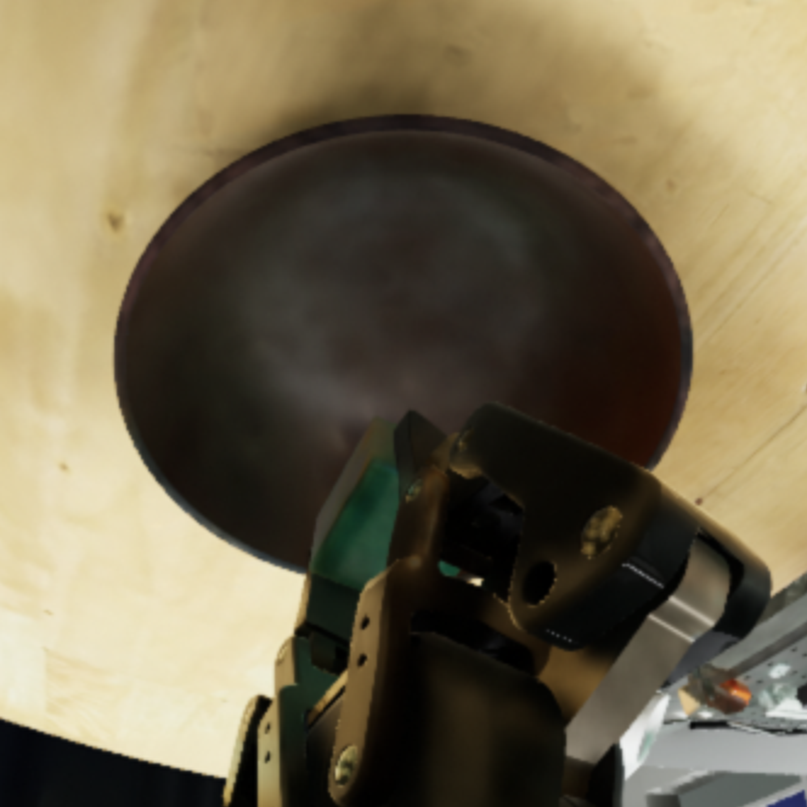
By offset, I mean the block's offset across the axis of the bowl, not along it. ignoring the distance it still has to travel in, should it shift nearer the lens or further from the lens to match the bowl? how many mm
nearer the lens, 20.6 mm
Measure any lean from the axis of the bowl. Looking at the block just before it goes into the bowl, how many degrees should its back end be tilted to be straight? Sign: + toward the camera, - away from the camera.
-14°
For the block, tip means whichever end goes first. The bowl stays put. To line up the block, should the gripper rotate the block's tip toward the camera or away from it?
Rotate the tip 14° toward the camera.
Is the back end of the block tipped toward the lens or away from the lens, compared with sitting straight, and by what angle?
Toward the lens, 14°
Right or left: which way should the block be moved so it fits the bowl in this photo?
right
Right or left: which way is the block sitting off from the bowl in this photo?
left
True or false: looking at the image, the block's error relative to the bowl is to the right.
False
